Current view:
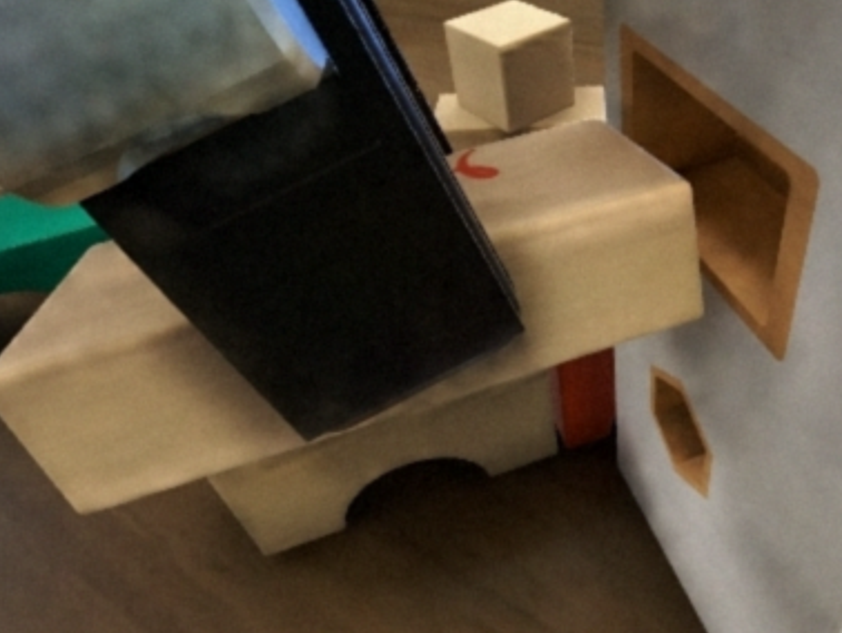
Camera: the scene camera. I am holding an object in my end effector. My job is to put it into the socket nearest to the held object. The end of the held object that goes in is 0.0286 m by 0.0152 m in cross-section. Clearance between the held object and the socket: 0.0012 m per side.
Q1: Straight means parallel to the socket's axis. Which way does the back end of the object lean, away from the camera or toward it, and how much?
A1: Away from the camera, 5 degrees.
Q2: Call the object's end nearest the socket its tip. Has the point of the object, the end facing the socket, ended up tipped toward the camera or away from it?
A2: Toward the camera
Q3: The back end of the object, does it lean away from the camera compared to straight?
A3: Yes
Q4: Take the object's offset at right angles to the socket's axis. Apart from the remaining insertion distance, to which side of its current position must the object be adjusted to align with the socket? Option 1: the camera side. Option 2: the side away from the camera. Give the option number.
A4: 1
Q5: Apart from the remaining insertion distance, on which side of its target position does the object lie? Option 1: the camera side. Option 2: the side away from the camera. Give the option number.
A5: 2
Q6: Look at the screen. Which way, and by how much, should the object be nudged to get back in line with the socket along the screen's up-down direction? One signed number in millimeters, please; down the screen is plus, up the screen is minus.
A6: -1.5 mm
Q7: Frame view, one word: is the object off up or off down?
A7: down
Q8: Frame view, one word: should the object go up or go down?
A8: up
